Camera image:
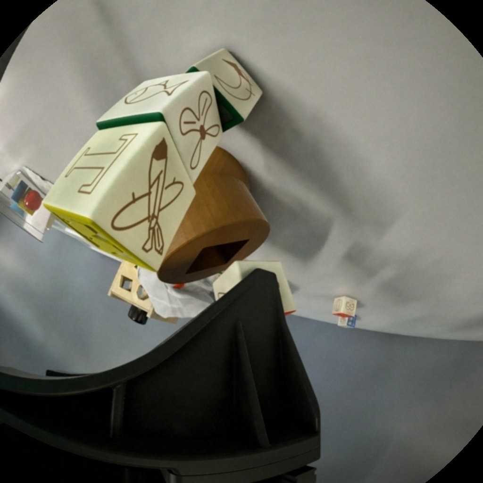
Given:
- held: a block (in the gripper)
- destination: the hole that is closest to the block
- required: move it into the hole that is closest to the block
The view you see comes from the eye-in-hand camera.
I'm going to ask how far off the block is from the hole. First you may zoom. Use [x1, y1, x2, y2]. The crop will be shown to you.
[150, 120, 340, 310]
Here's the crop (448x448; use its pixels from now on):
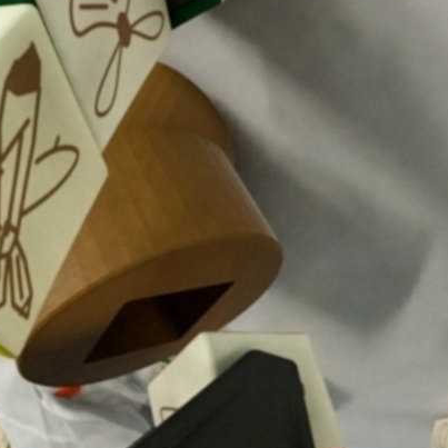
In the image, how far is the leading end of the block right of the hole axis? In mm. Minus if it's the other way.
11.9
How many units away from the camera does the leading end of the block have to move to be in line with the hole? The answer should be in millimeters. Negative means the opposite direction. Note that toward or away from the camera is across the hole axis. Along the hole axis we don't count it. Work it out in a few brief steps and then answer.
Leading end at [225, 358], hole at [157, 324]
Gap along the axis ≈ 20.7 mm
Pushed straight in, it lands at [189, 288]
Its miss has a component of 18.1 px towards the camera
Scale that way ≈ 1.25 px/mm
Offset = 18.1 / 1.25 = 14.5 mm
Answer: 14.5
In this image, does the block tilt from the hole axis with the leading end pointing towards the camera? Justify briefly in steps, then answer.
Leading end at [225, 358]
10 mm back along its center line: [235, 397]
If it were straight, that would be at [244, 395]
The difference has a component of 0.8 px towards the camera
At about 0.53 px/mm, that's 0.8 / 0.53 = 1.5 mm
Its tail end leans asin(1.5 / 10) = 9° that way, so its leading end points away from the camera
Answer: no
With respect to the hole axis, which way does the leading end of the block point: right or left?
right
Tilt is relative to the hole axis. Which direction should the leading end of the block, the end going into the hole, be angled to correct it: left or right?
left
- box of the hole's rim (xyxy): [81, 280, 236, 364]
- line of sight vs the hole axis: 71°
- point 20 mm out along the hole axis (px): [187, 386]
